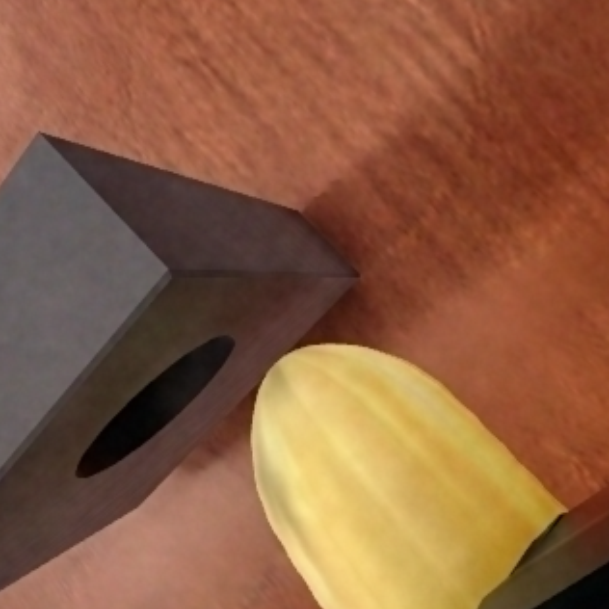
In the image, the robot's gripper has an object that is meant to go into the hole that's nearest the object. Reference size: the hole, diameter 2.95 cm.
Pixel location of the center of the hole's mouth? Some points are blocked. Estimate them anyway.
(159, 406)

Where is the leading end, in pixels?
(279, 361)

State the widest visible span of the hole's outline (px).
209 px

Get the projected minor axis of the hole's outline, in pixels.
43 px

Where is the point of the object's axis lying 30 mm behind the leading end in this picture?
(442, 553)

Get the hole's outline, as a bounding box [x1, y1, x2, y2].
[75, 335, 234, 477]

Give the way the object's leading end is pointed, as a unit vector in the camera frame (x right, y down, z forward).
[-0.64, -0.76, 0.15]

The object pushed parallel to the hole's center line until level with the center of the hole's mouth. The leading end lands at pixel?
(229, 308)

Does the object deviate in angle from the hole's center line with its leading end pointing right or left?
right

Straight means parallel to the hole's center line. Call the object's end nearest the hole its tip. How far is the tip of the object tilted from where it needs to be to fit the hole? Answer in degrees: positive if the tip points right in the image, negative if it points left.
+3°

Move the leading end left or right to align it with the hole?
left

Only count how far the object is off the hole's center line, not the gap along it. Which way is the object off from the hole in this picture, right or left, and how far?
Right, 16 mm

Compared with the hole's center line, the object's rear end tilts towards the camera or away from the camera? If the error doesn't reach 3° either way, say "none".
none

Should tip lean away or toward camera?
toward

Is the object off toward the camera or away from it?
toward

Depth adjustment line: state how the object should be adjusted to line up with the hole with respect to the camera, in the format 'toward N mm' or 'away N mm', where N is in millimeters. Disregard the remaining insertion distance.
away 15 mm
